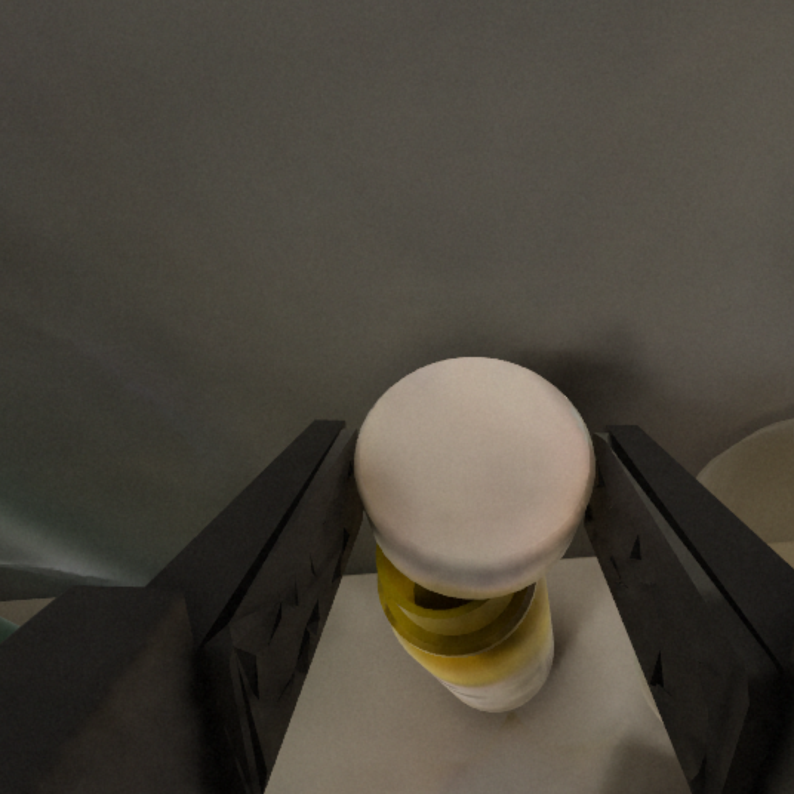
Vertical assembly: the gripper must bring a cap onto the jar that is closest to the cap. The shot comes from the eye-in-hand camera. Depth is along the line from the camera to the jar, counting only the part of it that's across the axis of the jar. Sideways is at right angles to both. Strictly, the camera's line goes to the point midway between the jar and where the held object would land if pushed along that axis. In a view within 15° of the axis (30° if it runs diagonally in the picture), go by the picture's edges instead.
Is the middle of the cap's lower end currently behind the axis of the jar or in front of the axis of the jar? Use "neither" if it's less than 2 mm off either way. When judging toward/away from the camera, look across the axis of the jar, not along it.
In front
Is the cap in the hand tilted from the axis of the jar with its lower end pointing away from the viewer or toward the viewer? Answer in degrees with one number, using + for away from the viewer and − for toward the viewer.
+8
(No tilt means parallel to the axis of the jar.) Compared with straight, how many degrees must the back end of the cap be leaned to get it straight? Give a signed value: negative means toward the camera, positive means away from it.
+8°
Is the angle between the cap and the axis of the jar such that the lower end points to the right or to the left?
Left
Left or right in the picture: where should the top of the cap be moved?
Left
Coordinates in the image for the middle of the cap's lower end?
x=472, y=490
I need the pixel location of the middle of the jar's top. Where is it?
x=444, y=543
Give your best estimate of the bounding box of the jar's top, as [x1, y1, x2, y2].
[375, 480, 515, 618]
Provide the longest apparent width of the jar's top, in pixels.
146 px
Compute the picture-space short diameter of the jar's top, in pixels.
132 px
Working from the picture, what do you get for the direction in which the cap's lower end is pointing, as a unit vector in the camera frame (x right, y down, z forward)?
[0.02, 0.59, 0.81]
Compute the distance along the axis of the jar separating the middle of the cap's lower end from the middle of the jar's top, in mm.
18.7 mm
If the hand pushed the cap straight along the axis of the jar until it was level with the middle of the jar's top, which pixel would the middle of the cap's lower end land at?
x=488, y=541
